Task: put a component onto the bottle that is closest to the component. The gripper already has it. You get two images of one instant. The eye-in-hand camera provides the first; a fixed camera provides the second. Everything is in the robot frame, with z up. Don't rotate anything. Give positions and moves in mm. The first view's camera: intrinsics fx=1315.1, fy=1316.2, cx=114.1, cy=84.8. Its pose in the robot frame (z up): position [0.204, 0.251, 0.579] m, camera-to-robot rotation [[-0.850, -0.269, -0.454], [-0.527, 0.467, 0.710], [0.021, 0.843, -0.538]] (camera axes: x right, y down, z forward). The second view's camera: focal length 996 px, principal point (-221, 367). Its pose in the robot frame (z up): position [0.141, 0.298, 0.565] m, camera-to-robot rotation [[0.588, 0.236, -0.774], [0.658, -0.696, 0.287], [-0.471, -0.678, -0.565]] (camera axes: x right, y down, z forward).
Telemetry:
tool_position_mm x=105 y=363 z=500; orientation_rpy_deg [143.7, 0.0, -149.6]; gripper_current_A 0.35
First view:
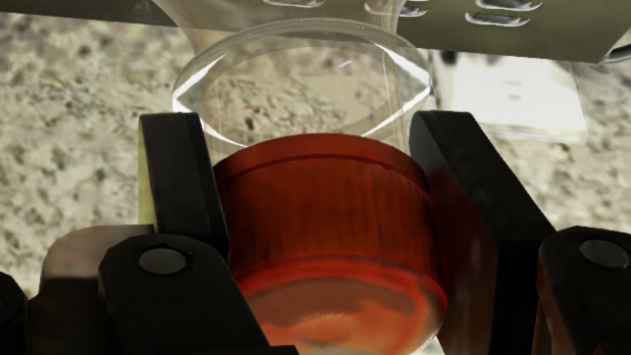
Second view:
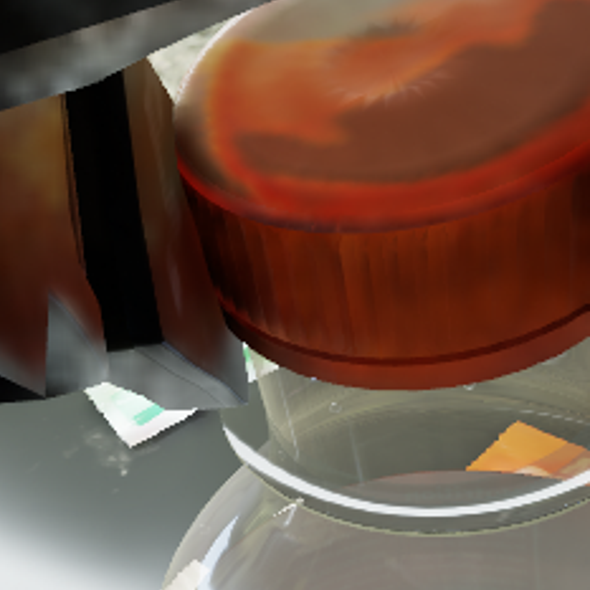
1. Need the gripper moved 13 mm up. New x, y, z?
x=105 y=363 z=513
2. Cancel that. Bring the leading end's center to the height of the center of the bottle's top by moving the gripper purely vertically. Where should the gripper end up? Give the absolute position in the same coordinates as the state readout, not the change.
x=105 y=363 z=485
